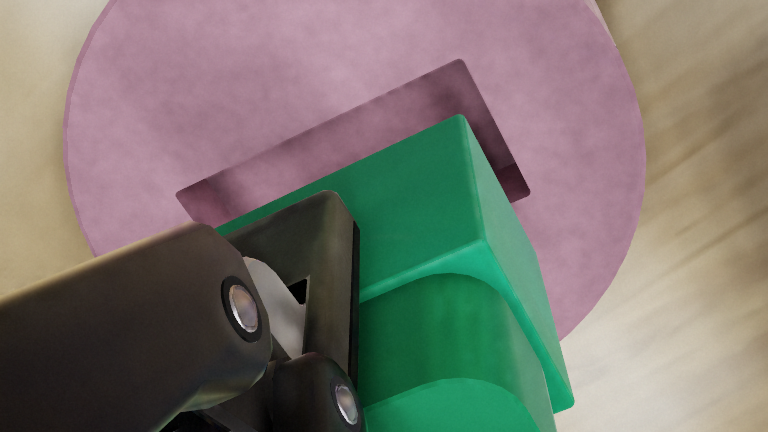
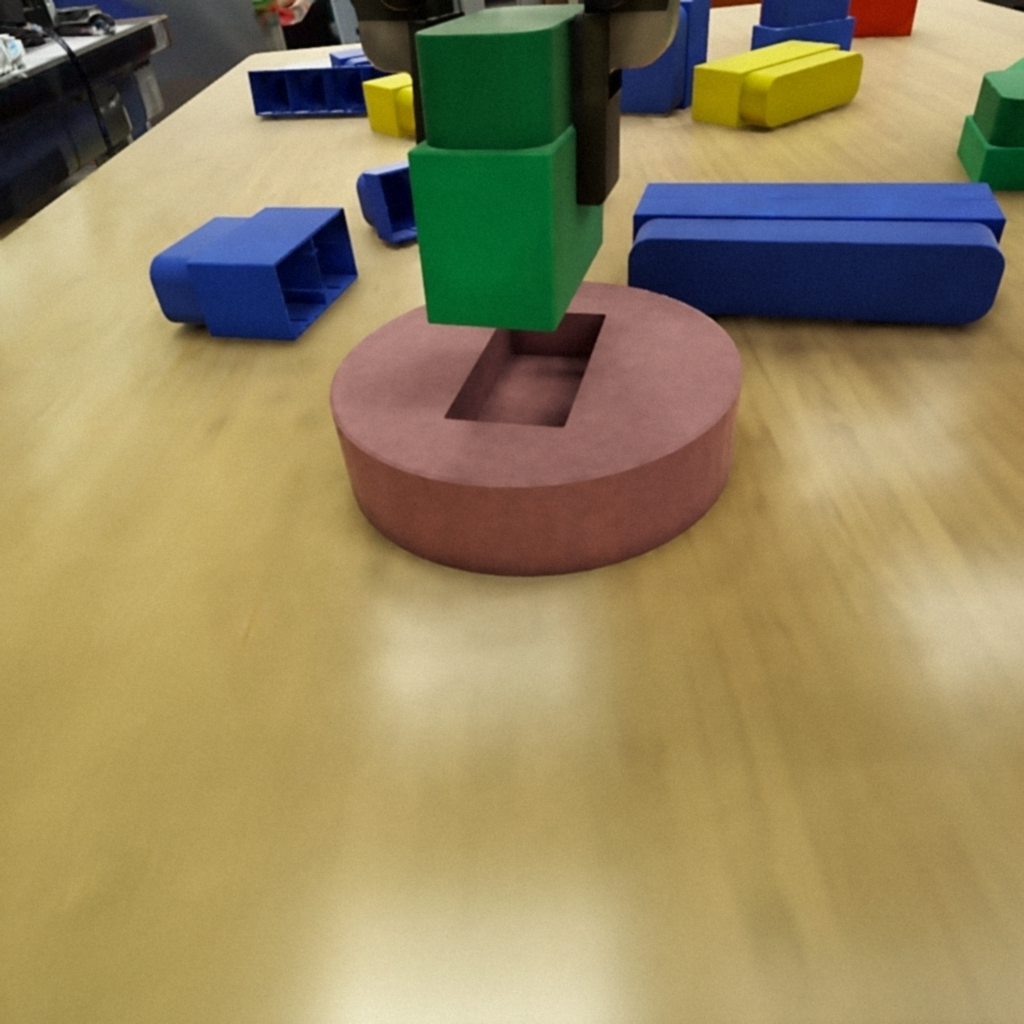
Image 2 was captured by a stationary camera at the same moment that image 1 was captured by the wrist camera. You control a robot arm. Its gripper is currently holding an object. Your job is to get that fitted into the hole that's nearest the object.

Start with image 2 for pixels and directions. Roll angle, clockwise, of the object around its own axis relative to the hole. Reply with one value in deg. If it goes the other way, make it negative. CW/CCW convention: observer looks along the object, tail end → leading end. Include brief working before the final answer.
Across its leading end, its midline runs from (467, 276) to (582, 281)
Matched to the hole, that would run from (467, 276) to (582, 281)
So it's rolled about 0°
So: 0
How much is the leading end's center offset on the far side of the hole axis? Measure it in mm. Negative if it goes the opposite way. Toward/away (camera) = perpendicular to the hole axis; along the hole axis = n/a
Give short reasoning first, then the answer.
Image 2: leading end at (523, 279), hole at (532, 361)
Image 1: leading end at (336, 260), hole at (350, 193)
Let g be the gap along the axis, d the offset away from image 2's camera, and s the offset to the right in image 2
s ≈ -0.6 mm
In image 2 it looks 21.3 mm out along the axis: 0.88 g + 0.47 d = 21.3
In image 1 it looks 11.9 mm out along the axis: 0.5 g - 0.69 d + 0.52 s = 11.9
Solving: g = 24.3 mm, d = -0.1 mm
So: -0.1
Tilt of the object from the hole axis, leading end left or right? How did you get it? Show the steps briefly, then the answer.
Leading end at (523, 279)
50 mm back along its center line: (514, 60)
If it were straight, that would be at (507, 62)
The difference has a component of 7.3 px right
At about 4.5 px/mm, that's 7.3 / 4.5 = 1.6 mm
Its tail end leans asin(1.6 / 50) = 2° that way, so its leading end points left
So: Left
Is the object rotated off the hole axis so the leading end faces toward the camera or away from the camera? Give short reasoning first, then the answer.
If it were straight, the object would be seen about 67° from end-on
It's seen about 70° from end-on
Its tail end leans 70 - 67 = 3° away from the camera, so its leading end points toward the camera
So: Toward
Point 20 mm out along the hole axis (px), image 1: (341, 249)
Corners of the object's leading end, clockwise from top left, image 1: (135, 264), (462, 111), (538, 256), (232, 385)
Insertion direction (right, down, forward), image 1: [0.05, -0.52, 0.86]
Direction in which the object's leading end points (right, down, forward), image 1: [0.00, -0.51, 0.86]
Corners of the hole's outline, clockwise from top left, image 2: (506, 310), (606, 314), (564, 427), (442, 418)
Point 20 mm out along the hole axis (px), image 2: (527, 294)
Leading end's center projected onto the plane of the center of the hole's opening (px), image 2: (530, 362)
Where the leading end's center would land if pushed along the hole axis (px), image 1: (348, 192)
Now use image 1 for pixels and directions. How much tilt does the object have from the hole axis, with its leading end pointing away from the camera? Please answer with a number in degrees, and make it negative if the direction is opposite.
1
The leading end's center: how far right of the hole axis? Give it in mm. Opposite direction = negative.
-0.5
